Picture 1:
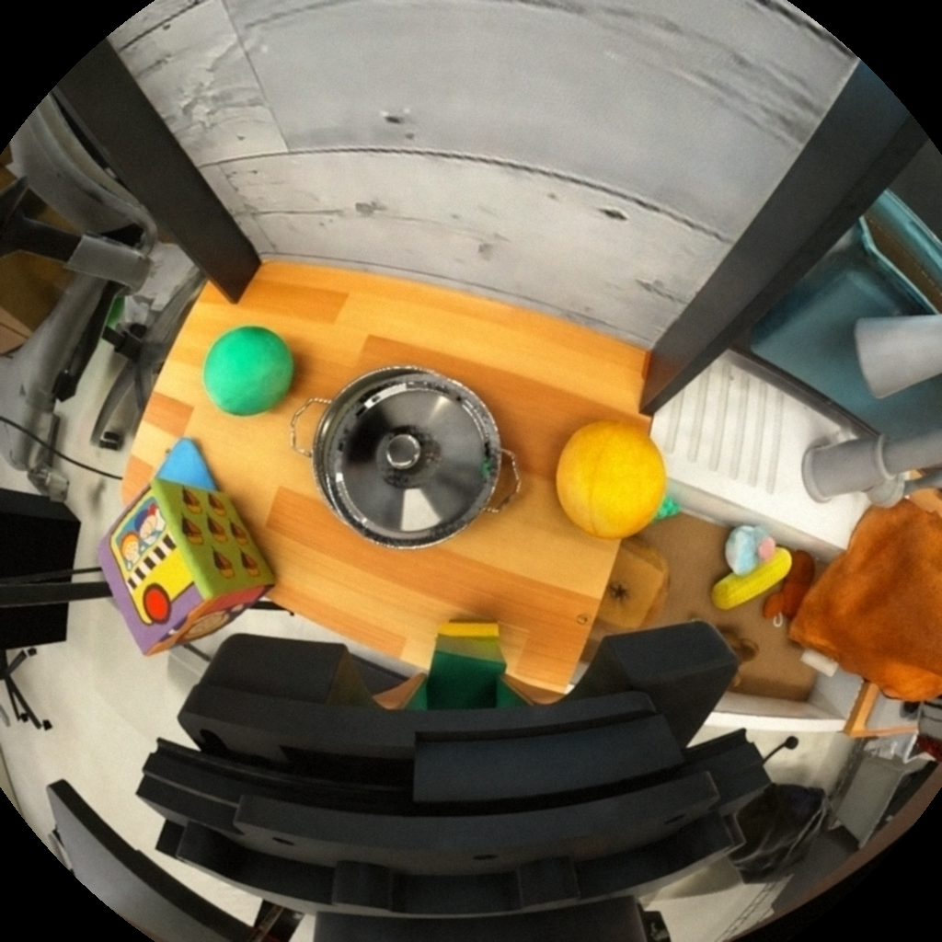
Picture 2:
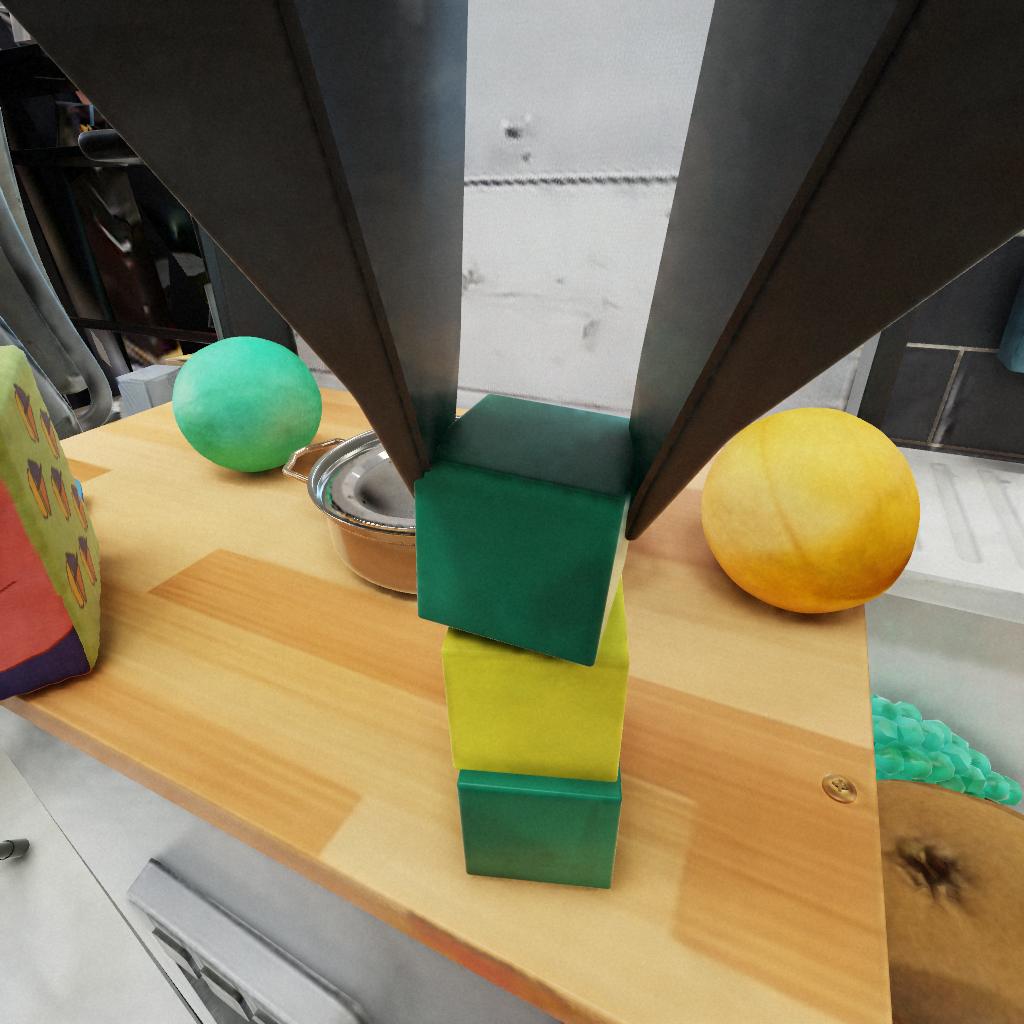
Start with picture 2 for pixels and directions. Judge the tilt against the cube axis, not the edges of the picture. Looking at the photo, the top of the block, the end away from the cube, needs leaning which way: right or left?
left

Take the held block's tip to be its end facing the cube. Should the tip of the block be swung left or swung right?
It should be swung right.

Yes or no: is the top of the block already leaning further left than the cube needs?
no

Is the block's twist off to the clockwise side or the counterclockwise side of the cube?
clockwise

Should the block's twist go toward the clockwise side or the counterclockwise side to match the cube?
counterclockwise

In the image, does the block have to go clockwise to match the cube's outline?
No.

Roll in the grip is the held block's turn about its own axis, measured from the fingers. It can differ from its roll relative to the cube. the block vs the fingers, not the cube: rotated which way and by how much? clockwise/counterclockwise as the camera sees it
clockwise, 13°

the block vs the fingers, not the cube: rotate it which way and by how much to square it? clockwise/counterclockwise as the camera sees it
counterclockwise, 13°

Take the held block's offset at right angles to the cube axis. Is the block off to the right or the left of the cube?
It's off to the left.
